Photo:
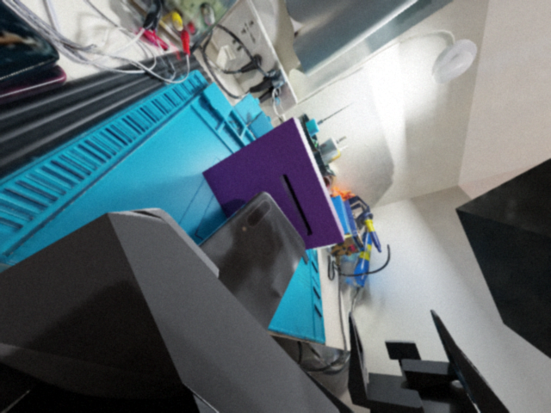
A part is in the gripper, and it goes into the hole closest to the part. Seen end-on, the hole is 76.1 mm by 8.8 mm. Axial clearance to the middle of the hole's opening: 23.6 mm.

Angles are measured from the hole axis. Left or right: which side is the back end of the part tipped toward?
Left
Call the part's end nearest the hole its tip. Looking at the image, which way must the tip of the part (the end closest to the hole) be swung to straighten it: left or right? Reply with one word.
left
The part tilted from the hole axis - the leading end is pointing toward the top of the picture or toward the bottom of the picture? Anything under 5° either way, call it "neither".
Up
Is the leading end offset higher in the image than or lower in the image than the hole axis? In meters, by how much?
Lower, 0.0054 m
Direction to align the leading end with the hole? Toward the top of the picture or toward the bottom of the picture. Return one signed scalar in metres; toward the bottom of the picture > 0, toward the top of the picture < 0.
-0.0054
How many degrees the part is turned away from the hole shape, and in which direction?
8.2° counterclockwise
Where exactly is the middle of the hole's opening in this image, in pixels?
[296, 206]
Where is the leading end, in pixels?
[285, 218]
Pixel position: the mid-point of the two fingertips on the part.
[218, 308]
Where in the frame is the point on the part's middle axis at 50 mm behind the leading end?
[258, 255]
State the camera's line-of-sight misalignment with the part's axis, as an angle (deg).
46.5°
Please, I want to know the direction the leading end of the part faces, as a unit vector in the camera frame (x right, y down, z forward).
[0.47, -0.54, 0.70]
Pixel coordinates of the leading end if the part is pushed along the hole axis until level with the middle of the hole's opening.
[291, 210]
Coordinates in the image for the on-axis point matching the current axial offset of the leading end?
[291, 214]
